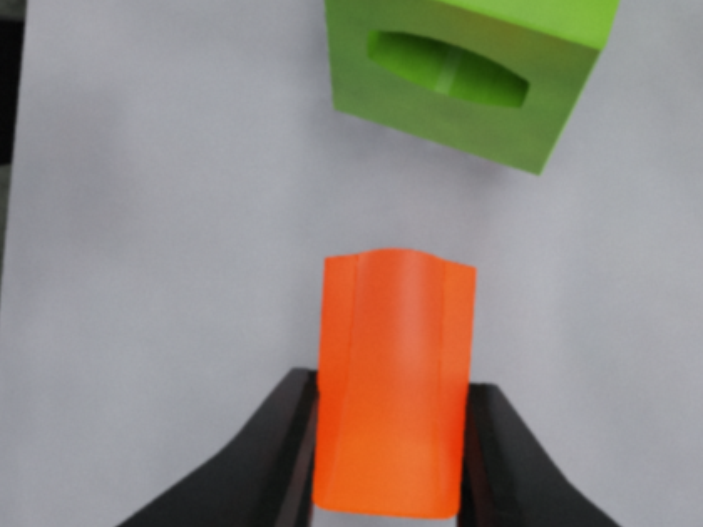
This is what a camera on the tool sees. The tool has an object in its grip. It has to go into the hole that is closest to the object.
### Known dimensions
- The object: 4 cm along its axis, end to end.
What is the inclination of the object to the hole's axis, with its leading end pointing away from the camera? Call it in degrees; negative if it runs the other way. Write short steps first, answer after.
If it were straight, the object would be seen about 74° from end-on
It's seen about 90° from end-on
Its back end leans 90 - 74 = 16° away from the camera, so its leading end points towards the camera
So: -16
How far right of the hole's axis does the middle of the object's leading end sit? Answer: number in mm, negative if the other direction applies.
3.0
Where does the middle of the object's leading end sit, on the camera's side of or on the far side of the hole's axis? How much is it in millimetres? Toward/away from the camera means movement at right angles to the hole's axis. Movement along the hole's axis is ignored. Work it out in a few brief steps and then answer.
Leading end at (401, 248), hole at (446, 69)
Gap along the axis ≈ 25.4 mm
Pushed straight in, it lands at (450, 112)
Its miss has a component of 38.4 px away from the camera
Scale that way ≈ 2.71 px/mm
Offset = 38.4 / 2.71 = 14.2 mm
So: far side, 14.2 mm
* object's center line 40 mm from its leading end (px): (385, 503)
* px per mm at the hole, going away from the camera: 3.0
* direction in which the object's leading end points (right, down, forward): [0.07, -1.00, 0.07]
